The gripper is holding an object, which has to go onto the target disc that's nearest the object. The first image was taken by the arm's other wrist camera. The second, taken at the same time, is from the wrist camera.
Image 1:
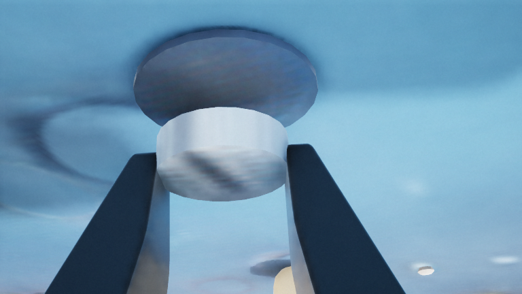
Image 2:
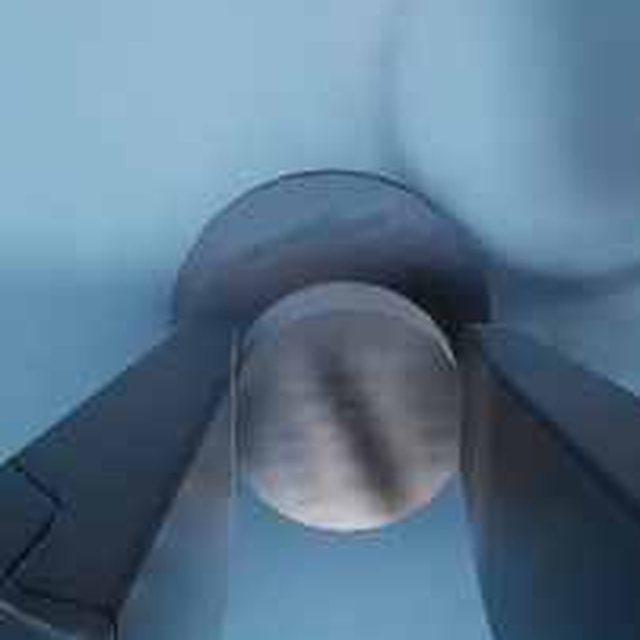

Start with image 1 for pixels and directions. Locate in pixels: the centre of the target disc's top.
(226, 96)
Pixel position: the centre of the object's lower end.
(223, 141)
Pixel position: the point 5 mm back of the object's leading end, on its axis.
(223, 170)
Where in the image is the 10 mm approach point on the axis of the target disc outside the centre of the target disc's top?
(227, 150)
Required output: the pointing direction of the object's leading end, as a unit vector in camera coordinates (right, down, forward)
[-0.05, -0.89, 0.46]
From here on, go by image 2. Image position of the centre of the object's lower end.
(342, 390)
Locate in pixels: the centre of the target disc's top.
(330, 327)
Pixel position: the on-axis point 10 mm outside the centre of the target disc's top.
(336, 375)
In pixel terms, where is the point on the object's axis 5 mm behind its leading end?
(347, 417)
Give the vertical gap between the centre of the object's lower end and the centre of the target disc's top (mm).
9.3 mm
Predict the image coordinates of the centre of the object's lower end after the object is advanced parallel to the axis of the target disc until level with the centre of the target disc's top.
(336, 345)
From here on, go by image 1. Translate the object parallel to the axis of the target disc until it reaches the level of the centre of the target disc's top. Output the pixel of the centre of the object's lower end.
(222, 90)
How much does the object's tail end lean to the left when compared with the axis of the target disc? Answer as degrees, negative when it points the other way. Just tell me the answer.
+0.1
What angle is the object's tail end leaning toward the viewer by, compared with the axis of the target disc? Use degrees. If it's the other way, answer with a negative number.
-0.9
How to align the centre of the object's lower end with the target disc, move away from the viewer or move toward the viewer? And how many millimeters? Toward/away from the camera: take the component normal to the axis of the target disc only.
away, 1.7 mm
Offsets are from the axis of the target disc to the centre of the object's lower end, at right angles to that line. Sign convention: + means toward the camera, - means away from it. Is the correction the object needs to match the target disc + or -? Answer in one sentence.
The correction is -.
